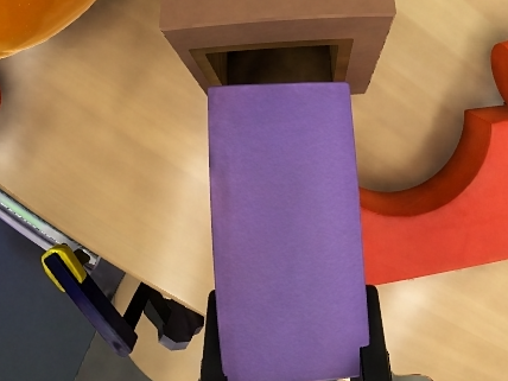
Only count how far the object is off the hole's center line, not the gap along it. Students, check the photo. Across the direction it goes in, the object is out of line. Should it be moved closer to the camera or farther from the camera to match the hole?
Farther

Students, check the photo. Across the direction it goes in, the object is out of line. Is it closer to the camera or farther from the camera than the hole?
Closer
